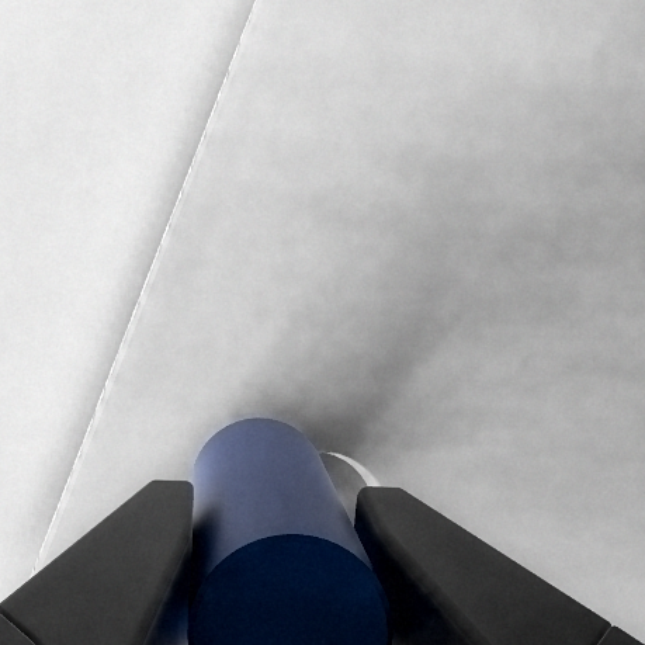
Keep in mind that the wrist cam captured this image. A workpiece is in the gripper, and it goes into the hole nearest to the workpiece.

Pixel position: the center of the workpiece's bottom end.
[258, 483]

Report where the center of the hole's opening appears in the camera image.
[320, 519]

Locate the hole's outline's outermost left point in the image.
[252, 519]

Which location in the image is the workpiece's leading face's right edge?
[324, 482]

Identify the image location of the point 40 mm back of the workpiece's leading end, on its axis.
[282, 596]

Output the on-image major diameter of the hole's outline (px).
136 px

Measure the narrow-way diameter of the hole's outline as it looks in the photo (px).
133 px

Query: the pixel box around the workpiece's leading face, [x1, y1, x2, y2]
[191, 417, 324, 548]

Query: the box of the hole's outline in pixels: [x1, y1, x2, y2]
[253, 452, 387, 587]

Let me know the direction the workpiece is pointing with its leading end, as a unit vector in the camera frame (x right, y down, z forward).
[-0.04, -0.12, 0.99]

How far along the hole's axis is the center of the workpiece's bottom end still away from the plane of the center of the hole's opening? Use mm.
Unclear when looking along the axis: roughly 1 to 16 mm. A look from the side would help.

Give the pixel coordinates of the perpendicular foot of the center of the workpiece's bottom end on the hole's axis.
[324, 523]

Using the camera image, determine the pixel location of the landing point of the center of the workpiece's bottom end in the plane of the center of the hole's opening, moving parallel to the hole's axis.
[257, 481]

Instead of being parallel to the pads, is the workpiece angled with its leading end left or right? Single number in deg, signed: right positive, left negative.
-0.1

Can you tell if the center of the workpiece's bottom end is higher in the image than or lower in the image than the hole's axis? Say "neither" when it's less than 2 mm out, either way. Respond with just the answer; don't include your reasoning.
higher

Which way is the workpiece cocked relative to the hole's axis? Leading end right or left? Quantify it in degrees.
left, 1.7°

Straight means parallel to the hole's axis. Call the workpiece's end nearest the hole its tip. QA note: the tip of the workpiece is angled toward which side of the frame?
Left

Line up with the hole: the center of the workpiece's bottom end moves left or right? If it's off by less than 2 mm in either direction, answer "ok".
right

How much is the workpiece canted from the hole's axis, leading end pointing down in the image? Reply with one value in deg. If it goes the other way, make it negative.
-11.9

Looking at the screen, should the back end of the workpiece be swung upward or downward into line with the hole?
upward
